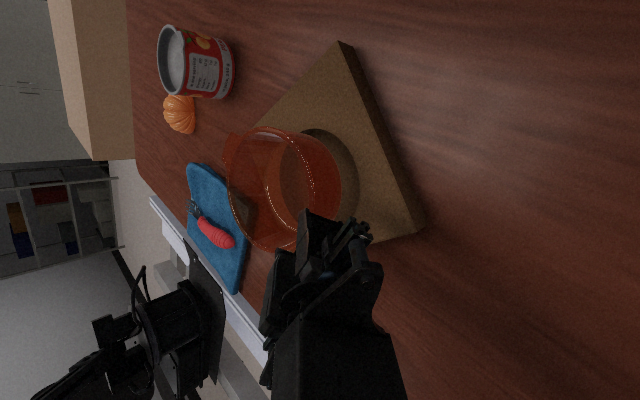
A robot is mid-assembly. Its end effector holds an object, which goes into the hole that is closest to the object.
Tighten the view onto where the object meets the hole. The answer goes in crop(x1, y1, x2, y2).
crop(190, 90, 380, 280)
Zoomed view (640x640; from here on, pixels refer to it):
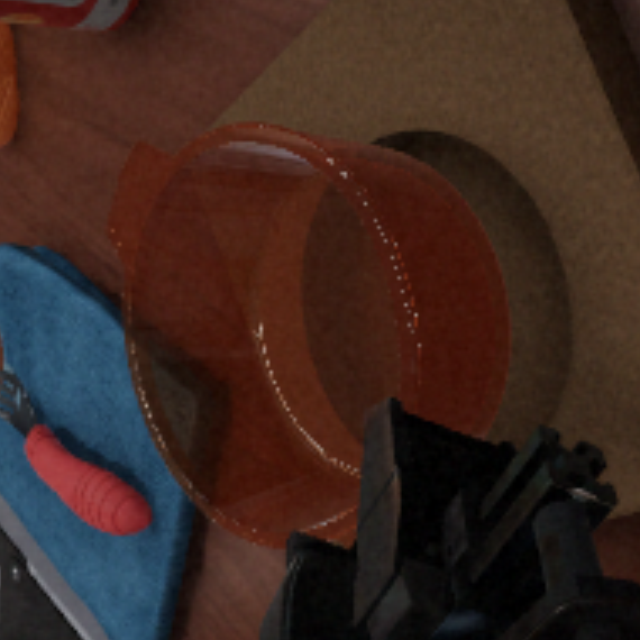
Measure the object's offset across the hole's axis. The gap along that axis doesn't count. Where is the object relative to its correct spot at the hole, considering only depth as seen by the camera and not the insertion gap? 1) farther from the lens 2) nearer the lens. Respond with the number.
1
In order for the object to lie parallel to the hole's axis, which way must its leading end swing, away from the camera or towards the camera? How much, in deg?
4.5 degrees towards
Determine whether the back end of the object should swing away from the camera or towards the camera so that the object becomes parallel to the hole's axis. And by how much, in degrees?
4.5 degrees away
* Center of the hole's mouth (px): (419, 315)
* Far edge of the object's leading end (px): (259, 346)
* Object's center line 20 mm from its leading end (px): (310, 333)
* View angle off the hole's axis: 43.4 degrees
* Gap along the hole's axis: 11.5 mm
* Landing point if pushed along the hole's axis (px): (403, 317)
